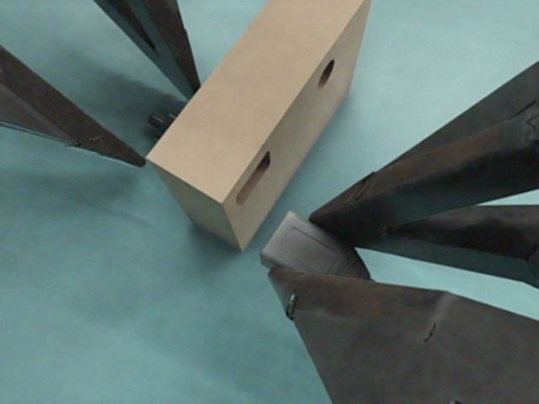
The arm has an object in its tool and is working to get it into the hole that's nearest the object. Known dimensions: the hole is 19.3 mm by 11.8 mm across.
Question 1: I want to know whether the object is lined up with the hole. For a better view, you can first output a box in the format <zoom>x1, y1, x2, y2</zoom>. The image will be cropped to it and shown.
<zoom>120, 120, 360, 360</zoom>
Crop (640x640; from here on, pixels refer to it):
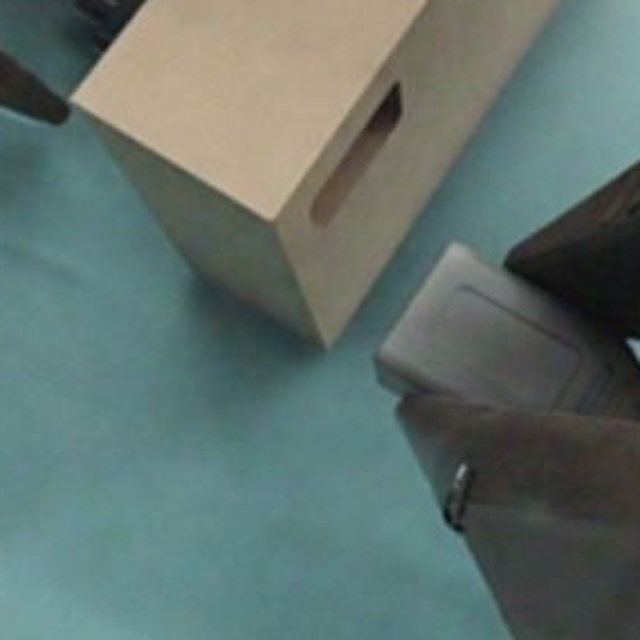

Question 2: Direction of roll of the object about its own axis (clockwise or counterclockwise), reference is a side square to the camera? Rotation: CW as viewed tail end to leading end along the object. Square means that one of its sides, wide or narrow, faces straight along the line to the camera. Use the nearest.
Clockwise

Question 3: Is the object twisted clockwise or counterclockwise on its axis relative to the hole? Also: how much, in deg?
6.5 deg clockwise

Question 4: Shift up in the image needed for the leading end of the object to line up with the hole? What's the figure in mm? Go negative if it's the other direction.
11.9

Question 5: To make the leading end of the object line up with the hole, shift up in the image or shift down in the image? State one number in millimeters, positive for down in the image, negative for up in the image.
-11.9

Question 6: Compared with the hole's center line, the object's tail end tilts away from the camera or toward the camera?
Toward

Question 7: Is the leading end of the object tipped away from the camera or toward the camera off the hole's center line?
Away

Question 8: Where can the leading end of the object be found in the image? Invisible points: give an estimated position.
(411,309)

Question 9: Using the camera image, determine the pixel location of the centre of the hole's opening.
(357,160)

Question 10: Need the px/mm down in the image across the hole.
8.4

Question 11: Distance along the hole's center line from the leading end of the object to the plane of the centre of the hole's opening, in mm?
14.7 mm

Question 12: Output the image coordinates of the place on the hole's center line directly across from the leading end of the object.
(463,221)

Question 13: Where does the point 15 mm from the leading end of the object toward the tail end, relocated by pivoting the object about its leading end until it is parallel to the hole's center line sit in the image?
(522,377)

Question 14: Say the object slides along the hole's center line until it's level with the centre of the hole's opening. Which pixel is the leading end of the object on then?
(306,246)
